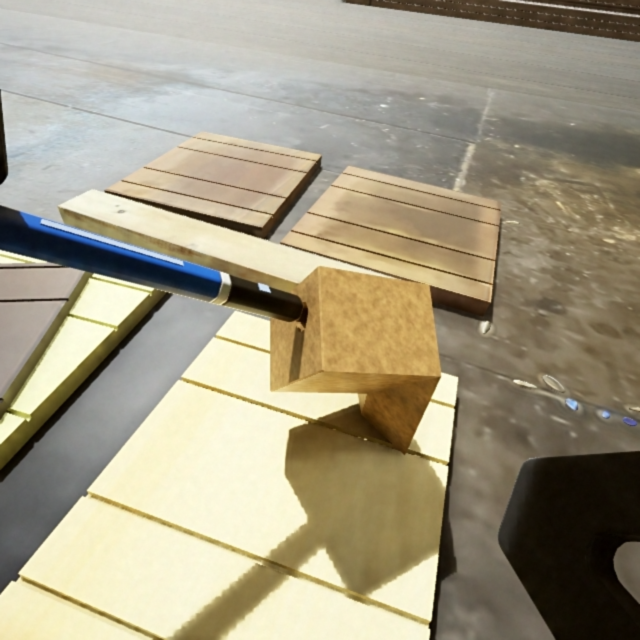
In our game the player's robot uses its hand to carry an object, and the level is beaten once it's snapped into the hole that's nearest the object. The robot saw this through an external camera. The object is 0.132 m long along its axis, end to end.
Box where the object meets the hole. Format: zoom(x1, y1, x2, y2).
zoom(180, 250, 330, 400)
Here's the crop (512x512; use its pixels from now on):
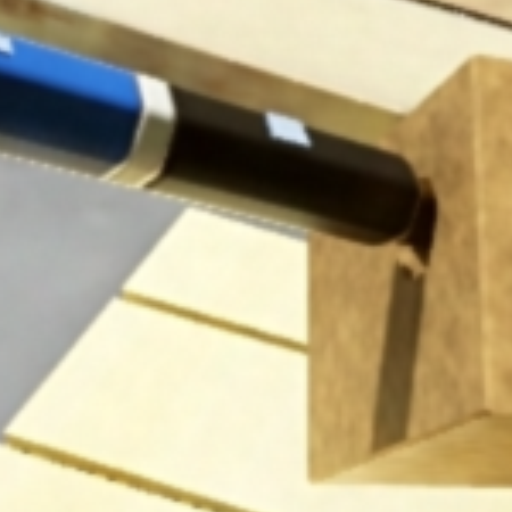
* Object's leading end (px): (404, 205)
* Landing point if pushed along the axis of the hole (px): (416, 207)

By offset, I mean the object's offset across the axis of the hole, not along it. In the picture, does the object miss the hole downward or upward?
It misses upward in the picture.

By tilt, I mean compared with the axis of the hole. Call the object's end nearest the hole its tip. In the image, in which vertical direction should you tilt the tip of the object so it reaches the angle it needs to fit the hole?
Up

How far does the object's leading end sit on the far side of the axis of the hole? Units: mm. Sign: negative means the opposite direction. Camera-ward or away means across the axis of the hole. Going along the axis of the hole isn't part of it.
0.4
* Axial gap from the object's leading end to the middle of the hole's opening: 1.0 mm

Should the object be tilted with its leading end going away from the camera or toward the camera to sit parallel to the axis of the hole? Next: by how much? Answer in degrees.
Toward, 11°

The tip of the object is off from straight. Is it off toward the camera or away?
away
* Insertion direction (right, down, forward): [0.90, 0.10, 0.43]
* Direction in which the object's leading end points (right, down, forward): [0.78, 0.21, 0.59]
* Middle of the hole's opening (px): (415, 228)
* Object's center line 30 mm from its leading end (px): (59, 110)
